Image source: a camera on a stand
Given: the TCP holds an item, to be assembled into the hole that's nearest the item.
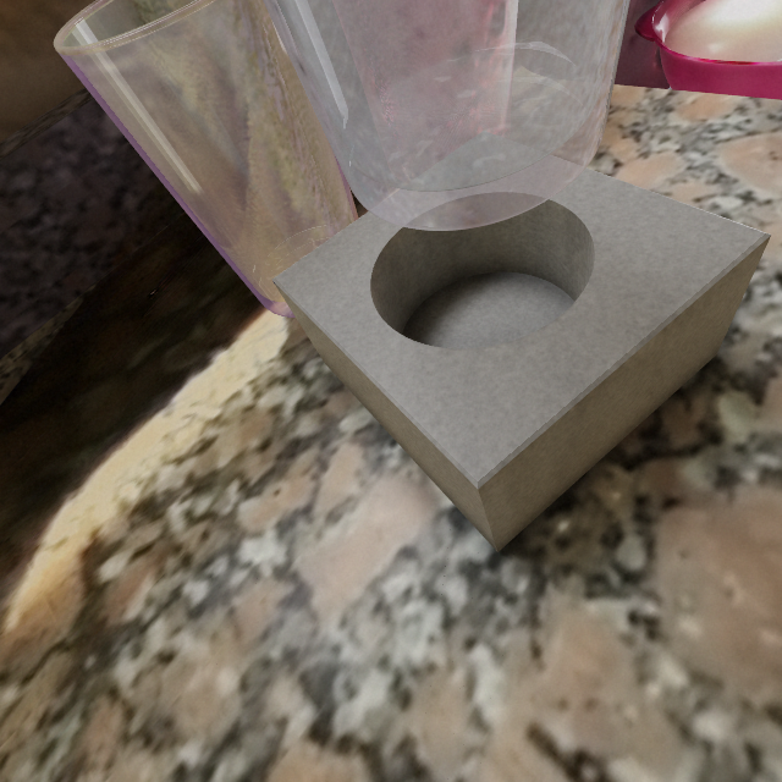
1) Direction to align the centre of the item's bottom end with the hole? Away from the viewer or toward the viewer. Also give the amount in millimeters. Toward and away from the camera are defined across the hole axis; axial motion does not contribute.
away, 0.6 mm

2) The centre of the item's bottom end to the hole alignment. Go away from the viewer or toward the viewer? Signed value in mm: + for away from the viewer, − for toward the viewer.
+0.6

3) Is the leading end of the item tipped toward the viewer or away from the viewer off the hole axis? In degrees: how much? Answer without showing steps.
away, 3°

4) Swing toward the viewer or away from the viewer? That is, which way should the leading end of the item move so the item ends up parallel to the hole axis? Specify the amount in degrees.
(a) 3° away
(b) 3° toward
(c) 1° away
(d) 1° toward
b
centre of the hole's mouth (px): [475, 261]
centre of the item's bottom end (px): [468, 148]
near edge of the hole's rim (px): [487, 346]
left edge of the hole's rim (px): [370, 283]
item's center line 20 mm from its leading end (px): [455, 50]
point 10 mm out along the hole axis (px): [470, 232]
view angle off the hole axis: 49°
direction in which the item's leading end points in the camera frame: [0.26, 0.50, 0.82]
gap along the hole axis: 32.6 mm
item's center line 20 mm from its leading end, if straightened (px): [454, 47]
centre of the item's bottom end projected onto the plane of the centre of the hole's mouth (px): [484, 261]
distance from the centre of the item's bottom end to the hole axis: 2.6 mm
